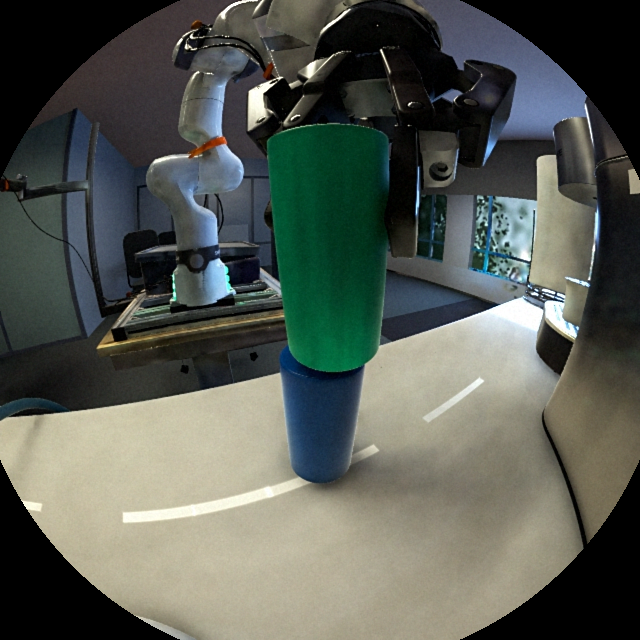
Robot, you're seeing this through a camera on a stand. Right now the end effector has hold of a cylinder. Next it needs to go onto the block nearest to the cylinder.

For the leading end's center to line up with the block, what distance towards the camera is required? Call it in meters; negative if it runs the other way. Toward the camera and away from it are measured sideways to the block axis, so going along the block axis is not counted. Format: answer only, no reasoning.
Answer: -0.0009

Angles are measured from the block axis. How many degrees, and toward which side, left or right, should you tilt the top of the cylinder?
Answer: 3 degrees, right

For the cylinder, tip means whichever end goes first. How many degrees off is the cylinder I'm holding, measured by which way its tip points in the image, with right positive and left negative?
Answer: 3°

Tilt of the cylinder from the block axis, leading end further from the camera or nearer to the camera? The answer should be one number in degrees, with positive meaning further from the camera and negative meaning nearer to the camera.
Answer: 9

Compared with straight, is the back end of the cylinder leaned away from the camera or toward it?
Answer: Toward the camera

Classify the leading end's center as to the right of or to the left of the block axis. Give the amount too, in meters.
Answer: right, 0.0037 m
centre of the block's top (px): (322, 354)
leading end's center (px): (334, 341)
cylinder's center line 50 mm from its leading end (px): (329, 177)
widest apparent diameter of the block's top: 87 px
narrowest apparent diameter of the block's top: 44 px
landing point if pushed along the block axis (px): (333, 355)
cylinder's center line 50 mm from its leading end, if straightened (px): (338, 180)
